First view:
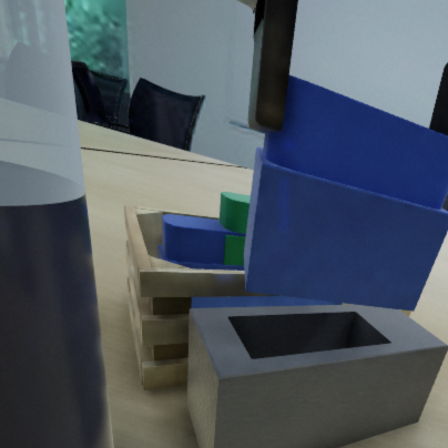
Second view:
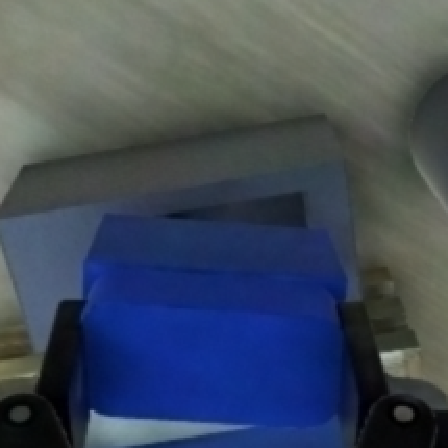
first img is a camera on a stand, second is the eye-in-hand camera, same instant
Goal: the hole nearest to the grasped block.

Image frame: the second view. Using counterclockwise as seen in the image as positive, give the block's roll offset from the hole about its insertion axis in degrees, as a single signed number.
-15
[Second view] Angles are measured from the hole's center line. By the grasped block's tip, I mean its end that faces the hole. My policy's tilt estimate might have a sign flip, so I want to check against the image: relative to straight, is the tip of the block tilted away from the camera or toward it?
The tip is tilted away from the camera.
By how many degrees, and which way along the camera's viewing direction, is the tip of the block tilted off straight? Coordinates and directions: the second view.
5° away from the camera
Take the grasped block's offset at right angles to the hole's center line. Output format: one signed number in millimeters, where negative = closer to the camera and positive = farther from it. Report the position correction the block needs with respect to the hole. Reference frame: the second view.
5.2
